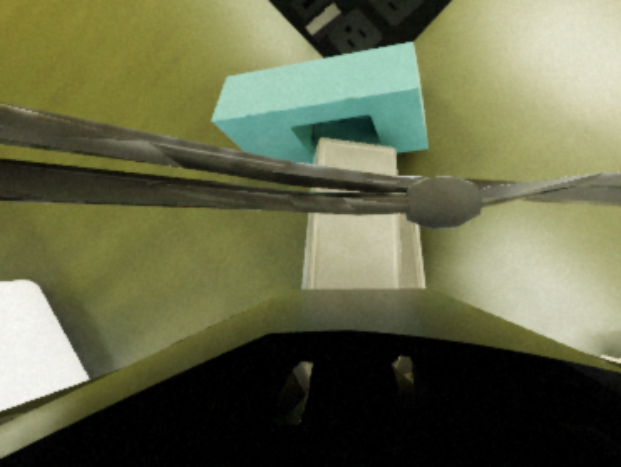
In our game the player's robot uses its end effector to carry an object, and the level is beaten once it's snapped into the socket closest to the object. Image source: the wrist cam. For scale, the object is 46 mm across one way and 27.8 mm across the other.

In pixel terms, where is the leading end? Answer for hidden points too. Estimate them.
[353, 152]

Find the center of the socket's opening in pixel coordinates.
[337, 136]

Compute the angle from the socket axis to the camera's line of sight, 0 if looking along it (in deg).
54°

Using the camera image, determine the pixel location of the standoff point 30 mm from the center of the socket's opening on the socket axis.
[334, 179]

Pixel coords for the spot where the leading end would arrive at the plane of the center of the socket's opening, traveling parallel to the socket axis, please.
[354, 143]

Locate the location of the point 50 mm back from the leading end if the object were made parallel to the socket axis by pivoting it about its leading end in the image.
[351, 231]

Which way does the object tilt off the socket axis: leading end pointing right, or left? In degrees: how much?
Left, 1°

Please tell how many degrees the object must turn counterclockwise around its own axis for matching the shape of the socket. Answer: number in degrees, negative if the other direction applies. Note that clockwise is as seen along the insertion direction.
30

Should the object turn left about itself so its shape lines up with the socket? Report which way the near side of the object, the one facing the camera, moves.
Yes

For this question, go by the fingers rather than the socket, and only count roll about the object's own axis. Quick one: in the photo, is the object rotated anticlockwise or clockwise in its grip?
It's rotated clockwise in its grip.

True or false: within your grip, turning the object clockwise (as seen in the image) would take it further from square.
True

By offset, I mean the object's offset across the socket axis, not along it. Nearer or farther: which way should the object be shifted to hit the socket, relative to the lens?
Nearer

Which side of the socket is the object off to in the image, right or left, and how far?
Right, 10.2 mm

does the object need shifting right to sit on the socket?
no

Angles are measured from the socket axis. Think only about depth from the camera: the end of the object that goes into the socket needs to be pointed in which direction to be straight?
Away from the camera

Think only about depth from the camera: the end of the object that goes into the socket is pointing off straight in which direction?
Toward the camera

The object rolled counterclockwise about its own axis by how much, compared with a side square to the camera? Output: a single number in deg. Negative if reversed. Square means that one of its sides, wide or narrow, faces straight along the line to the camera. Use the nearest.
-12
